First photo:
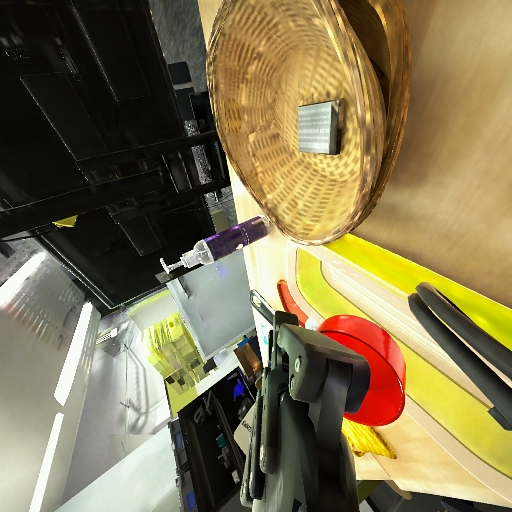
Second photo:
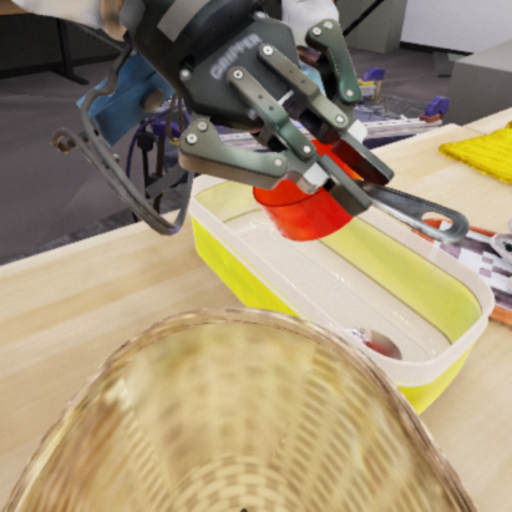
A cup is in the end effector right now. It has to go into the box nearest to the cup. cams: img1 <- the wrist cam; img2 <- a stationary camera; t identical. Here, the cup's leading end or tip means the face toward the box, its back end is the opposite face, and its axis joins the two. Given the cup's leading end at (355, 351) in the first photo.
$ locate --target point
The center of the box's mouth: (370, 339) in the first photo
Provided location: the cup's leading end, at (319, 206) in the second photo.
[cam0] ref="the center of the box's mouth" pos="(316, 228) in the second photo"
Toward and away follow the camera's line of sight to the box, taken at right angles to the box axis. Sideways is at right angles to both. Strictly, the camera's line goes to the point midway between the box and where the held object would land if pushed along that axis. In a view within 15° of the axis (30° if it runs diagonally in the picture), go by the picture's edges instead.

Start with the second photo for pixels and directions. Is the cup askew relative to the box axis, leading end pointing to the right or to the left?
Right

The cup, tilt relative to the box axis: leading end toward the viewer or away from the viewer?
Away

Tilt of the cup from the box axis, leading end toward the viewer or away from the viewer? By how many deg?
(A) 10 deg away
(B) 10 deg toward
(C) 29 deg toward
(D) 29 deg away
A

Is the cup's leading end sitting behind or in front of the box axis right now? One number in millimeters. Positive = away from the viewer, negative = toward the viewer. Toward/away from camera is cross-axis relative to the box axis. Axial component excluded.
-0.2
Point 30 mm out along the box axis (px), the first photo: (348, 359)
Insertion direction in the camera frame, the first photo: [0.83, -0.43, 0.35]
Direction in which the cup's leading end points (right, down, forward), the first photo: [0.63, -0.18, 0.76]
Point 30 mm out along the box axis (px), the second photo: (320, 194)
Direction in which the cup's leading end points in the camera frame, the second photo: [0.47, 0.77, 0.43]
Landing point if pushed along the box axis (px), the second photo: (316, 229)
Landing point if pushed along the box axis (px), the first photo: (369, 338)
